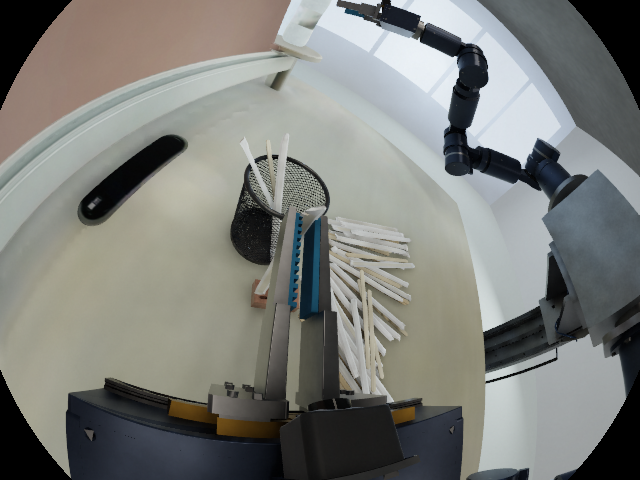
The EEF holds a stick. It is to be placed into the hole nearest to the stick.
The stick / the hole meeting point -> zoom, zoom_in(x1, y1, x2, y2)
zoom_in(210, 240, 310, 340)
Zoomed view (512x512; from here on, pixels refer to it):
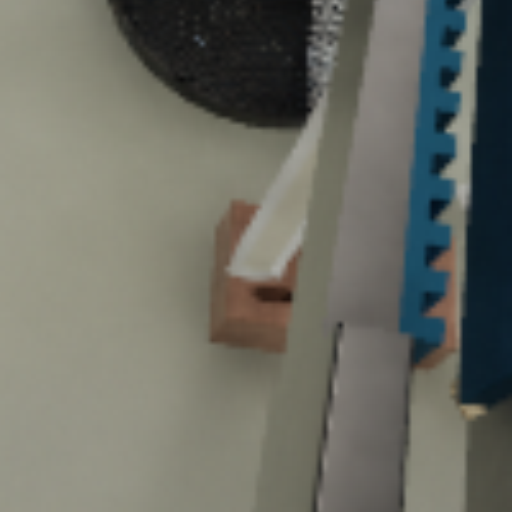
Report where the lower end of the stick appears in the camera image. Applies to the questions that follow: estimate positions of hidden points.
(252, 274)
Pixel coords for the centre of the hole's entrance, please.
(274, 294)
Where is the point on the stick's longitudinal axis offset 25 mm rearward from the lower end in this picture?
(275, 237)
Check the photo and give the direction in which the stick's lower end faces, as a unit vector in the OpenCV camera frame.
[-0.39, 0.46, 0.80]
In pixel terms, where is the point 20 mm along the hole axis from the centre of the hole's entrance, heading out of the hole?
(302, 260)
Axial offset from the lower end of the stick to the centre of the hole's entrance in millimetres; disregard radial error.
9.6 mm
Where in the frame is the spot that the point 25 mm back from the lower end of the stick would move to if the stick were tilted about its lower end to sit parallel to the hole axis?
(287, 225)
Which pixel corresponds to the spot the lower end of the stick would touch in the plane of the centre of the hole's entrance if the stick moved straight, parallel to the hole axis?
(240, 290)
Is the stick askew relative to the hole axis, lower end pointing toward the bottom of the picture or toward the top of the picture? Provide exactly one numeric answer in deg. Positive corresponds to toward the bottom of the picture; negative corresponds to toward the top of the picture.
-6
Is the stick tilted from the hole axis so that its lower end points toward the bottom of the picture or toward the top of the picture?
Up
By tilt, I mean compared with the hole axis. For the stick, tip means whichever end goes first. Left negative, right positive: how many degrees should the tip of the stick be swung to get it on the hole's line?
-4°
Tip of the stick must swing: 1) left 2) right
1
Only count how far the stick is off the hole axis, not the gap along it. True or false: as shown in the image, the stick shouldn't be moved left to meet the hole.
True
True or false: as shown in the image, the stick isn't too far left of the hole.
False
